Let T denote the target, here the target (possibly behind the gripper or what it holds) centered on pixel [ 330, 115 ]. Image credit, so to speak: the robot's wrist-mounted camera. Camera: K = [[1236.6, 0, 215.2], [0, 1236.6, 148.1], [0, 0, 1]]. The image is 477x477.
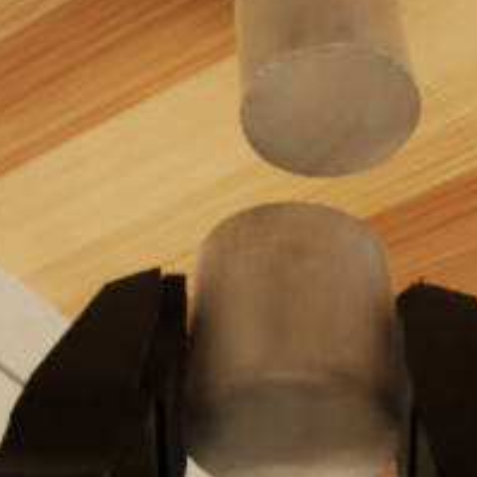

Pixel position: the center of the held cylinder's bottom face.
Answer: (293, 265)
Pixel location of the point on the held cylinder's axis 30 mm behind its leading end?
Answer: (290, 439)
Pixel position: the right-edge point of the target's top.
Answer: (422, 105)
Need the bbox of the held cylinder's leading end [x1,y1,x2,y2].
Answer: [195, 196, 391, 327]
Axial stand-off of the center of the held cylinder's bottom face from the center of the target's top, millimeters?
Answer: 25 mm
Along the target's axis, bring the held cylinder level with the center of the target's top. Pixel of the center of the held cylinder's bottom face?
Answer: (283, 149)
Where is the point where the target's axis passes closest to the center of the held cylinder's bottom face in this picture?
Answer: (345, 231)
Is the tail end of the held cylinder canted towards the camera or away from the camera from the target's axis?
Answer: towards
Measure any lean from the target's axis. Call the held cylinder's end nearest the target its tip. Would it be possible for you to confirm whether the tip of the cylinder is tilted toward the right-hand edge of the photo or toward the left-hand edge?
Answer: It is tilted toward the right-hand edge.
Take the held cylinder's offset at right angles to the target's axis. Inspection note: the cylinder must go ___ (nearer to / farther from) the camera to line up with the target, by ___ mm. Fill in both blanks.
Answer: Nearer to, 6 mm
